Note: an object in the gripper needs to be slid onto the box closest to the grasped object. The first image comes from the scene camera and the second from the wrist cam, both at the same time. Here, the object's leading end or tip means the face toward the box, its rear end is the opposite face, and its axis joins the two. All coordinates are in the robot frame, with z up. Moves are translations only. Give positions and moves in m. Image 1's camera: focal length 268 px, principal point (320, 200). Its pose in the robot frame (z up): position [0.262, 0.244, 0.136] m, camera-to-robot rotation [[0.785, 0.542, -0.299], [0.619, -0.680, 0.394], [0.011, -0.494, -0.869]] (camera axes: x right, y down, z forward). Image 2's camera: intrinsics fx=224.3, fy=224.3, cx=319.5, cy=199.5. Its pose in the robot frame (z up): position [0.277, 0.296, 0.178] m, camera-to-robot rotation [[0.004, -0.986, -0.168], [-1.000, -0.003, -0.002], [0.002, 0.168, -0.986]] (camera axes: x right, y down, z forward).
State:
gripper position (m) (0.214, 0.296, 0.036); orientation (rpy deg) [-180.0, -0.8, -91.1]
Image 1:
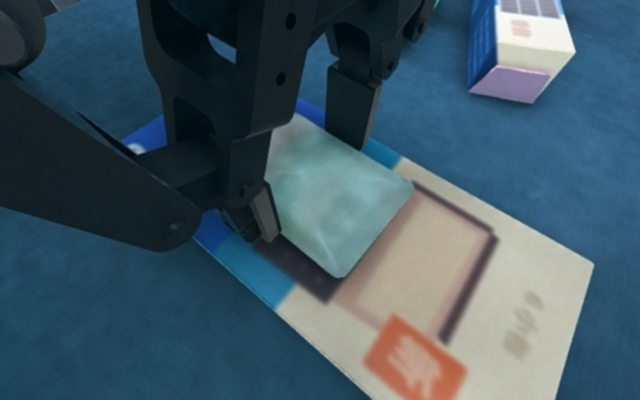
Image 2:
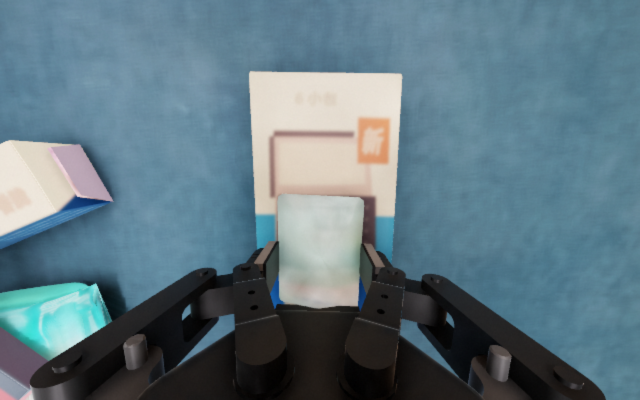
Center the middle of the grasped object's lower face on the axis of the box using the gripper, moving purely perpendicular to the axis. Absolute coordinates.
(0.227, 0.292, 0.036)
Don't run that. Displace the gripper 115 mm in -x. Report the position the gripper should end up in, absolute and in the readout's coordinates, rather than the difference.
(0.099, 0.296, 0.036)
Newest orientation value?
[-180.0, -0.8, -91.1]
